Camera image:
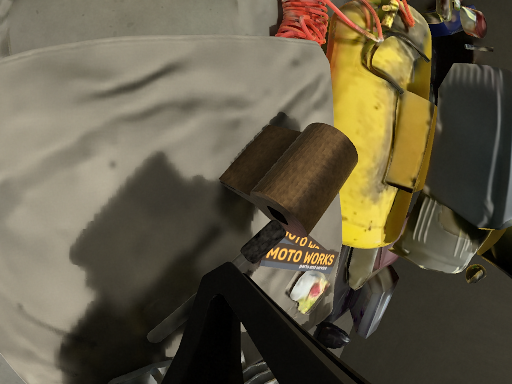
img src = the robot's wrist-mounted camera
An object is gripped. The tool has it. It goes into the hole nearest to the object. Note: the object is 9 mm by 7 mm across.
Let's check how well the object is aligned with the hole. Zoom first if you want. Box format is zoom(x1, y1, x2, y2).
zoom(230, 200, 340, 310)
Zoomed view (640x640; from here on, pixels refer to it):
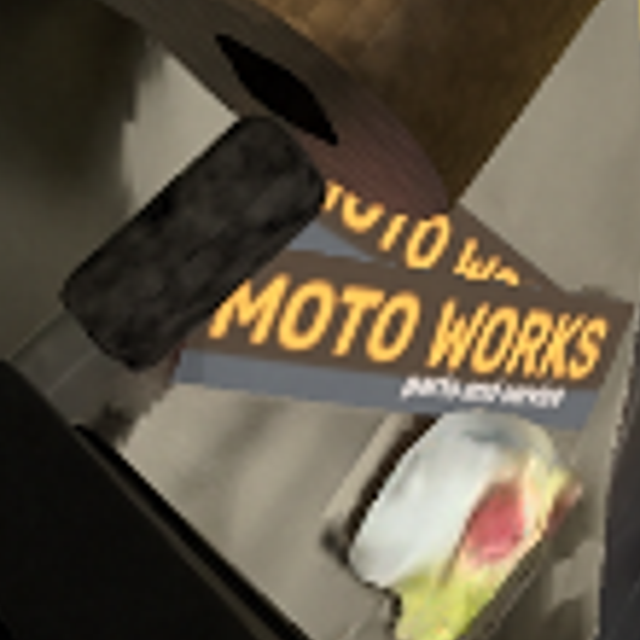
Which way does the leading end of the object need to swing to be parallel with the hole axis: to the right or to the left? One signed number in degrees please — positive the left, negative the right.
+8
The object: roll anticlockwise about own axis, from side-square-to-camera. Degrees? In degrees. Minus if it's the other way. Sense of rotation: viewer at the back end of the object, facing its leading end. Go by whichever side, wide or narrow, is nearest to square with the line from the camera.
+26
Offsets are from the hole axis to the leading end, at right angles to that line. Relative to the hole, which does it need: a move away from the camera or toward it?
away
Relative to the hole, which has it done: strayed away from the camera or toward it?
toward
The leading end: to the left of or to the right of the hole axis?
Right
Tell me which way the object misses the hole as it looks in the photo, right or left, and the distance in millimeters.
Right, 3.9 millimeters
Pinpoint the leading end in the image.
[299, 148]
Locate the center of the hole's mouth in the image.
[278, 91]
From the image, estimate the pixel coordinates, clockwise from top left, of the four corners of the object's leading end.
[253, 96], [315, 155], [343, 199], [284, 142]
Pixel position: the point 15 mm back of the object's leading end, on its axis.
[144, 293]
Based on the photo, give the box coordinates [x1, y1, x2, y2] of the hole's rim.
[216, 33, 338, 147]
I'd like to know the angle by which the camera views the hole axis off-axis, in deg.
75
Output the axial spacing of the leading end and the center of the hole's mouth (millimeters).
4.9
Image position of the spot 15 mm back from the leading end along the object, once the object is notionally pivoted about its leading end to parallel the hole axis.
[168, 313]
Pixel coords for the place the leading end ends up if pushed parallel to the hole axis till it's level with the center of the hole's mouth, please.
[339, 96]
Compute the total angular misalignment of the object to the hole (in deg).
12
